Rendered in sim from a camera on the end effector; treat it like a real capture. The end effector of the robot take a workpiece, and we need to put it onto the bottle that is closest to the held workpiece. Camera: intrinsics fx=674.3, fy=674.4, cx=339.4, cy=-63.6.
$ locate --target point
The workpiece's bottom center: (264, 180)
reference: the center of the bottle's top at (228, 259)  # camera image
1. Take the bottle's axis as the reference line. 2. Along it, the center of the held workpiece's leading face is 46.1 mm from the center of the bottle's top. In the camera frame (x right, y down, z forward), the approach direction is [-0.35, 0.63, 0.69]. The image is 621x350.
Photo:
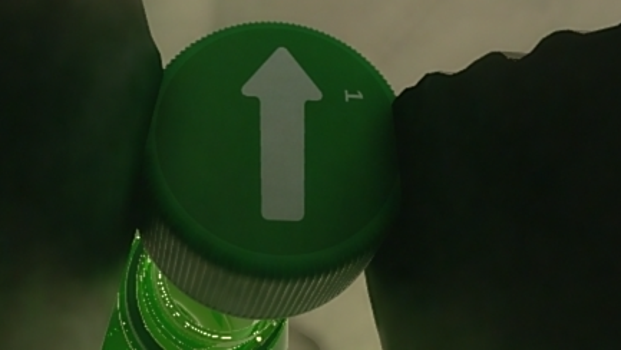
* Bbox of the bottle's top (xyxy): [155, 188, 296, 341]

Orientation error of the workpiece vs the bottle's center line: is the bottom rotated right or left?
Right

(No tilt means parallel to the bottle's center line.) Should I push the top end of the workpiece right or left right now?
Right
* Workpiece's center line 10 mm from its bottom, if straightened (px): (289, 145)
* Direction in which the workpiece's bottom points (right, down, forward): [-0.23, 0.69, 0.68]

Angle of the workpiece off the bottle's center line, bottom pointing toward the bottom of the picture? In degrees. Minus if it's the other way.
3

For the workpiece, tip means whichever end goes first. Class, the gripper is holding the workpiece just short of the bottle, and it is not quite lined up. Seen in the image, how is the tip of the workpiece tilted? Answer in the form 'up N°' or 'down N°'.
down 3°
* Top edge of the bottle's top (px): (235, 188)

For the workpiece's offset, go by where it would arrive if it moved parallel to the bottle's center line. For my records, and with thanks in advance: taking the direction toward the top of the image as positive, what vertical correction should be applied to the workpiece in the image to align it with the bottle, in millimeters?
+5.1 mm

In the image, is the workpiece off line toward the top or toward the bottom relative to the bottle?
Toward the bottom
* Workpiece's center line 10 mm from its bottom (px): (278, 139)
